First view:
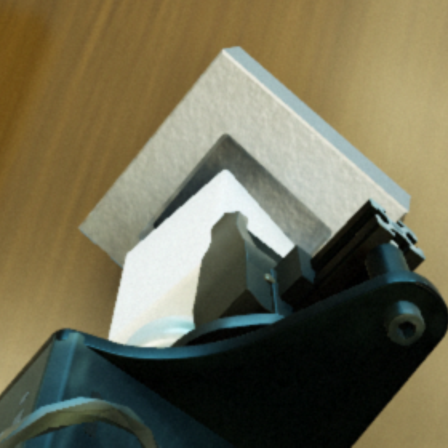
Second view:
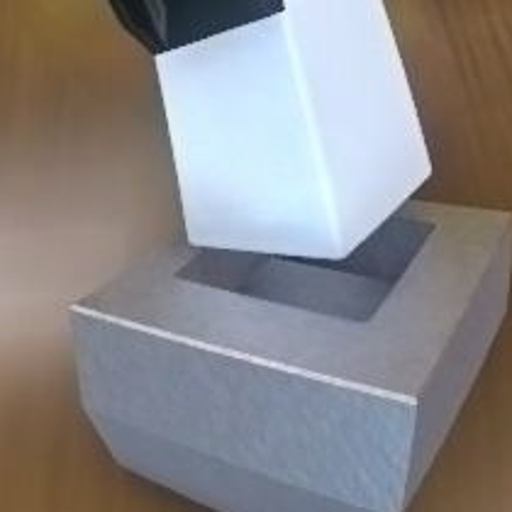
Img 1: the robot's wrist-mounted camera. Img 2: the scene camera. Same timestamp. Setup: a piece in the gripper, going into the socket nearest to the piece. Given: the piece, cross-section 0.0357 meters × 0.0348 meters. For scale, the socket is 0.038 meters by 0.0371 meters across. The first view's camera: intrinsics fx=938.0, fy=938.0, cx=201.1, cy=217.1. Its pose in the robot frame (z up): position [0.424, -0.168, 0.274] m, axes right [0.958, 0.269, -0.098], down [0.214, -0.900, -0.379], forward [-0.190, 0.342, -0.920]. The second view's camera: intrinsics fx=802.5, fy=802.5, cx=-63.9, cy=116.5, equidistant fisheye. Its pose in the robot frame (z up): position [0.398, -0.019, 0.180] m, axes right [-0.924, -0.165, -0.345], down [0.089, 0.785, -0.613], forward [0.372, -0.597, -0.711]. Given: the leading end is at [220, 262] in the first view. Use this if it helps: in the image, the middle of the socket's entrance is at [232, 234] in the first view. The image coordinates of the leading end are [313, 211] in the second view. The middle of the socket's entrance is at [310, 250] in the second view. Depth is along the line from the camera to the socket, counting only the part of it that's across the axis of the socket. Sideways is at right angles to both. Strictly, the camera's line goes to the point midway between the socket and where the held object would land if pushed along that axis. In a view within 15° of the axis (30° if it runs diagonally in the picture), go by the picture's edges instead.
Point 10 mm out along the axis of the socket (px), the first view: [224, 244]
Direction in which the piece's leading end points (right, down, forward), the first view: [0.08, -0.30, 0.95]
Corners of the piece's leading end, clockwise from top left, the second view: [183, 248], [291, 174], [436, 172], [343, 262]
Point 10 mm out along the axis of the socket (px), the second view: [309, 198]
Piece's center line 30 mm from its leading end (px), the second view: [274, 51]
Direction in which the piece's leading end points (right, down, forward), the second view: [0.32, 0.94, 0.11]
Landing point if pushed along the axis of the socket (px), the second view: [314, 234]
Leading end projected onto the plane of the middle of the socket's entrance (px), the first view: [224, 257]
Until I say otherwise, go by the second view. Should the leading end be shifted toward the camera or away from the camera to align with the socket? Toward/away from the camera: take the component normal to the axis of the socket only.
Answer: Toward
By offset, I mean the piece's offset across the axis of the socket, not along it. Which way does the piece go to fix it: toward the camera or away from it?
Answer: Toward the camera, 6.5 mm.
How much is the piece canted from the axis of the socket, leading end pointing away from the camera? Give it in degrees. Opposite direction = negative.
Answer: -3
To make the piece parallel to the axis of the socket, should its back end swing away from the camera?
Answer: No
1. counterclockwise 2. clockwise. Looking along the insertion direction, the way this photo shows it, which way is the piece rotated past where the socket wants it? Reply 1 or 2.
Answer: 2
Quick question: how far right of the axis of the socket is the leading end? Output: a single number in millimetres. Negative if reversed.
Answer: +0.6
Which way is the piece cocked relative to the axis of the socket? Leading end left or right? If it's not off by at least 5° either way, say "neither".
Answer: Right
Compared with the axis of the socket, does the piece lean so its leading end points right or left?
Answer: Right
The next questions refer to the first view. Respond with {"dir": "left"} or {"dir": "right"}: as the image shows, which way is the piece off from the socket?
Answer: {"dir": "left"}
